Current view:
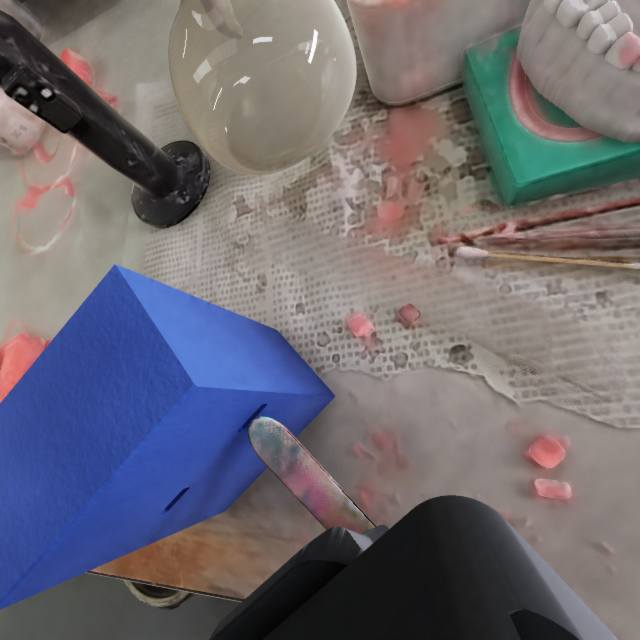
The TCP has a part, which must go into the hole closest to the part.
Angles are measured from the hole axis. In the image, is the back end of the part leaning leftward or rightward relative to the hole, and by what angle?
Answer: Rightward, 7°

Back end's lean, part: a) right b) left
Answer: a

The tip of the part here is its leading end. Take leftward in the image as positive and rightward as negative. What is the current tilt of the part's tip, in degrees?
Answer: 7°

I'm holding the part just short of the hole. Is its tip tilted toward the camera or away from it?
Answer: Toward the camera.

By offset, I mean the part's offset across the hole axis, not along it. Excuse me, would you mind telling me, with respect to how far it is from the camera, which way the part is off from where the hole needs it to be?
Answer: Too near the camera
